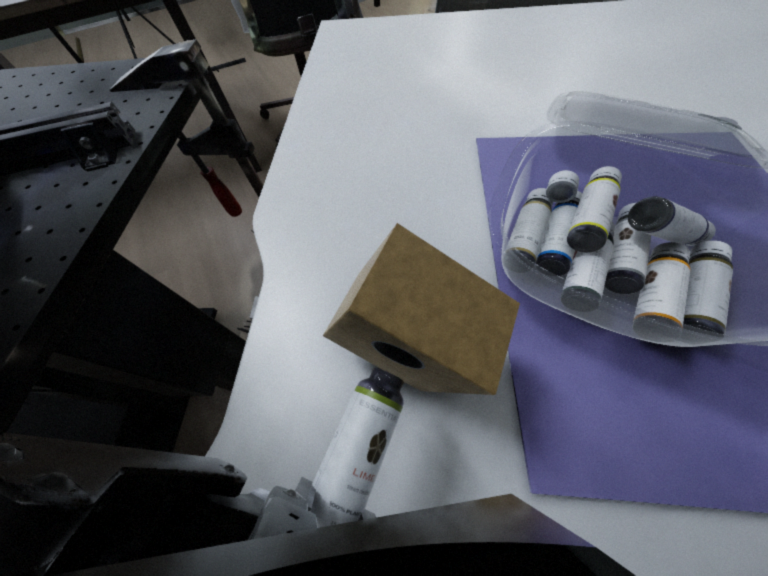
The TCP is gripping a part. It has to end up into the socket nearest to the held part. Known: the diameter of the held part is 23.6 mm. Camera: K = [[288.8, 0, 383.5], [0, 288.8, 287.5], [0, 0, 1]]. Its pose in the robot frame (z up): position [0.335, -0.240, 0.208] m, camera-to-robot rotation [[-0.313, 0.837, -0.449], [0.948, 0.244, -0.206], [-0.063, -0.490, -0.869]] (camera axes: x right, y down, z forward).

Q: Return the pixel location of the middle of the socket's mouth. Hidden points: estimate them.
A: x=397, y=355
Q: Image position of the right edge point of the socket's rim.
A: x=422, y=367
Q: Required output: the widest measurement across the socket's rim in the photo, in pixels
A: 54 px
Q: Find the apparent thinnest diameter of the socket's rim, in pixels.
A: 13 px
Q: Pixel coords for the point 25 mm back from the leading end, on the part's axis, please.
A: x=366, y=428
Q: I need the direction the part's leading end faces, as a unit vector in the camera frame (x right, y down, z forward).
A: [0.40, -0.82, 0.41]
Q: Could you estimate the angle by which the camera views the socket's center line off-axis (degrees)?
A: 76 deg
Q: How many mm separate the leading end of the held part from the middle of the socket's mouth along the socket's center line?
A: 11 mm
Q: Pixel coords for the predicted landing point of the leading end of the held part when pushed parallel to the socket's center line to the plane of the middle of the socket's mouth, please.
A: x=397, y=354
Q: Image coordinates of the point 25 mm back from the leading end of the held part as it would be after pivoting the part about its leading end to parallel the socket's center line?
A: x=365, y=427
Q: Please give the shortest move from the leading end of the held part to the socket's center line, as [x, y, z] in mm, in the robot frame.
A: [0.0, -0.1, -2.1]
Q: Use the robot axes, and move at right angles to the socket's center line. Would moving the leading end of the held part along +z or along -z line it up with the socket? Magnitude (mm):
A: -z, 2 mm
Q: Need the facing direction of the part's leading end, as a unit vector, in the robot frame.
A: [-1.00, 0.09, 0.03]
